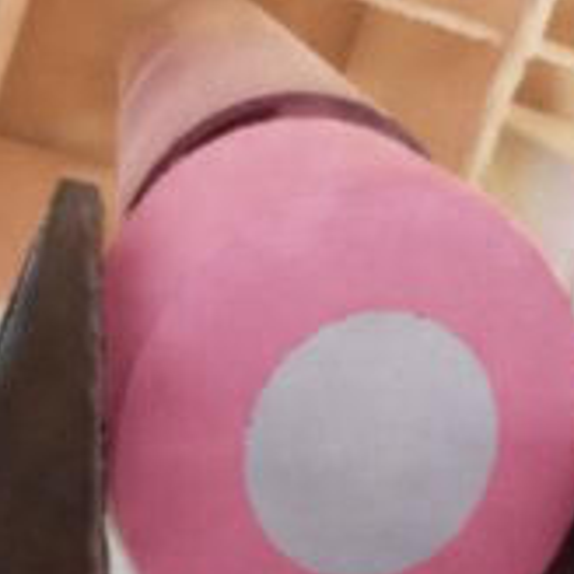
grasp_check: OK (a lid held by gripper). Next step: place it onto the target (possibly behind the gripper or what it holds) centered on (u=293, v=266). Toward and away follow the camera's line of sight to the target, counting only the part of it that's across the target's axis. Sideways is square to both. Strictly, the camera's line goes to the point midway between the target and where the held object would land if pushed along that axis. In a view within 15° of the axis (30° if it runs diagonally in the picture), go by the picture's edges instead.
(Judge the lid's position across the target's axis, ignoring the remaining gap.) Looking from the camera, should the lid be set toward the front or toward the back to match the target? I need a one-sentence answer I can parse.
It should be set toward the front.

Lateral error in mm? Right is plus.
-2 mm

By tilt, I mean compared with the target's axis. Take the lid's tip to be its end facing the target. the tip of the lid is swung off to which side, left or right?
left

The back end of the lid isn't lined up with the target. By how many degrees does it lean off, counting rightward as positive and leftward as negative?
+5°

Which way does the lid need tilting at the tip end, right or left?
Right
